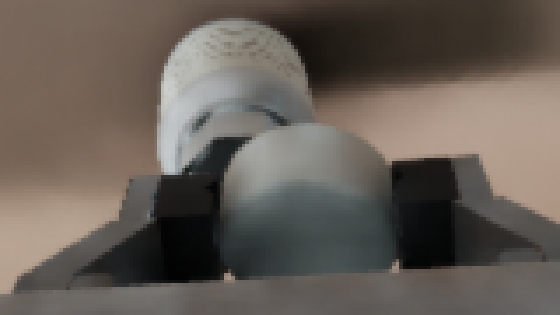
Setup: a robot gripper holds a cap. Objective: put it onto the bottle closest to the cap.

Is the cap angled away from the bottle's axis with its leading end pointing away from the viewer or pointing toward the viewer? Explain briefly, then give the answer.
Leading end at (308, 188)
10 mm back along its center line: (308, 230)
If it were straight, that would be at (314, 218)
The difference has a component of 12.3 px away from the viewer
At about 5.3 px/mm, that's 12.3 / 5.3 = 2.3 mm
Its back end leans asin(2.3 / 10) = 13° that way, so its leading end points toward the viewer
=> Toward

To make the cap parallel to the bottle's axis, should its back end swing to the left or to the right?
Right

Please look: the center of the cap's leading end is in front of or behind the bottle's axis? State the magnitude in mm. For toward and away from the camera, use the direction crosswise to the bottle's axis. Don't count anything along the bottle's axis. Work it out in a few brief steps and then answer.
Leading end at (308, 188), bottle at (243, 190)
Gap along the axis ≈ 13.1 mm
Pushed straight on, it lands at (301, 154)
Its miss has a component of 27.5 px toward the viewer
Scale that way ≈ 4.79 px/mm
Offset = 27.5 / 4.79 = 5.7 mm
=> 5.7 mm in front
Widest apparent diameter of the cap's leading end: 171 px
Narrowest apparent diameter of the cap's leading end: 126 px
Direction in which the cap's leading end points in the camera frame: [0.05, -0.58, 0.81]
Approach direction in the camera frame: [-0.06, -0.36, 0.93]
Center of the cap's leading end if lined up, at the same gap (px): (246, 227)
